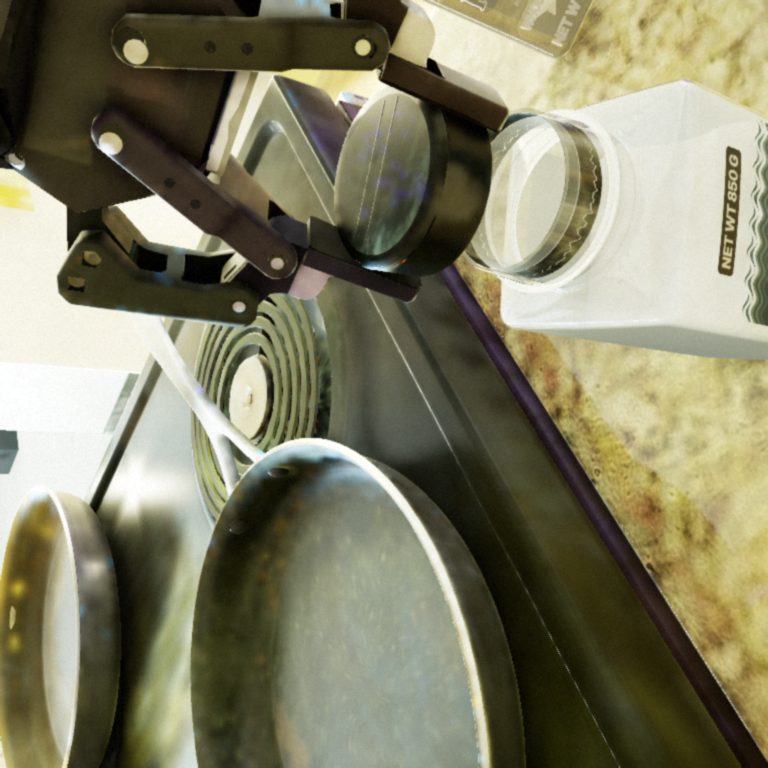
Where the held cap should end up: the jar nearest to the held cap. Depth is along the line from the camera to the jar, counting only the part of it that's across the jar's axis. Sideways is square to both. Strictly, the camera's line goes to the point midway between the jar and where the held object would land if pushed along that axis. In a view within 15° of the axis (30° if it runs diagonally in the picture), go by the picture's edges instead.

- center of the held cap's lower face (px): x=432, y=187
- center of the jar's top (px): x=505, y=191
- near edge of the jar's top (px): x=564, y=207
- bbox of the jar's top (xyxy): [451, 107, 569, 272]
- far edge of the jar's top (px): x=455, y=178
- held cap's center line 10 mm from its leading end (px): x=406, y=181
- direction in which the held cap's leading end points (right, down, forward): [0.82, 0.05, 0.57]
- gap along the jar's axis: 11.7 mm
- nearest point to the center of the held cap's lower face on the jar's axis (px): x=476, y=183
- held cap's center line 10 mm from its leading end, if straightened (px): x=407, y=180
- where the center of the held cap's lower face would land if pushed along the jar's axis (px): x=461, y=195
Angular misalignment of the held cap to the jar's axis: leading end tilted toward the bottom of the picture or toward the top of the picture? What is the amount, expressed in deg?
1° up
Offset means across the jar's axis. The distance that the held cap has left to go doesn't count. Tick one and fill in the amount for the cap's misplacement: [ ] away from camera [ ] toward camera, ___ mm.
Away from camera, 19.6 mm
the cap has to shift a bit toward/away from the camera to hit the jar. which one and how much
toward, 19.6 mm
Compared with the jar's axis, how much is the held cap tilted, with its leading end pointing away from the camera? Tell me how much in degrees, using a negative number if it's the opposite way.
-1
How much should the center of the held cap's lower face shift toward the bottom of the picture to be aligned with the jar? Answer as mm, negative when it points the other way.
-4.6
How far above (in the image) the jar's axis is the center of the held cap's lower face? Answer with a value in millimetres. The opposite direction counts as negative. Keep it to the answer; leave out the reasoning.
-4.6
